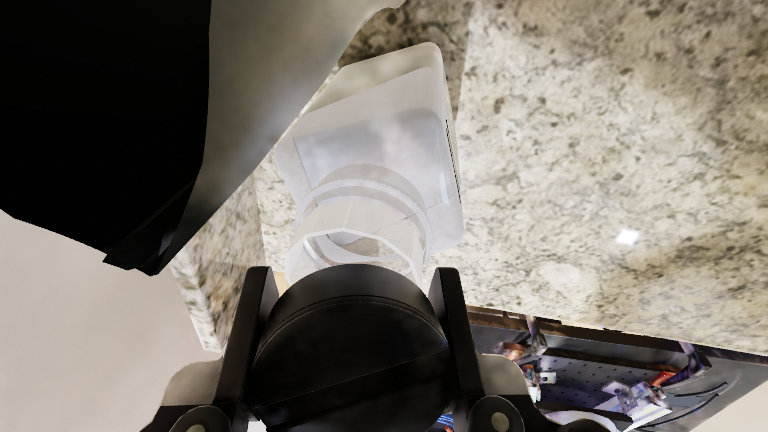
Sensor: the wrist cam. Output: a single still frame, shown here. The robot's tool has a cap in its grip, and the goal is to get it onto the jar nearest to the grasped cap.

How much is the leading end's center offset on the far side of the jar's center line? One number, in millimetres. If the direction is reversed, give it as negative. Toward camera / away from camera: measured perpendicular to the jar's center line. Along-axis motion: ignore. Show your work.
Leading end at (353, 337), jar at (351, 281)
Gap along the axis ≈ 16.4 mm
Pushed straight on, it lands at (362, 296)
Its miss has a component of 11.5 px to the far side
Scale that way ≈ 1.87 px/mm
Offset = 11.5 / 1.87 = 6.1 mm
Answer: 6.1
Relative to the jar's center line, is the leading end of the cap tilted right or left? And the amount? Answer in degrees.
left, 10°
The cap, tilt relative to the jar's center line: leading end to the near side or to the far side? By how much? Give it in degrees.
far side, 20°
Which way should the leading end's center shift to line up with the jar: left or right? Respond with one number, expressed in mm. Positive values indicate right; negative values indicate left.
-4.9
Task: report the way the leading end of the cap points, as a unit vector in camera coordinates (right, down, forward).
[-0.11, -0.35, 0.93]
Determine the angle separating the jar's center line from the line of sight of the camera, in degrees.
50°
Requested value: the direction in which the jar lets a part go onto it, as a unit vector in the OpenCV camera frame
[0.12, -0.61, 0.78]
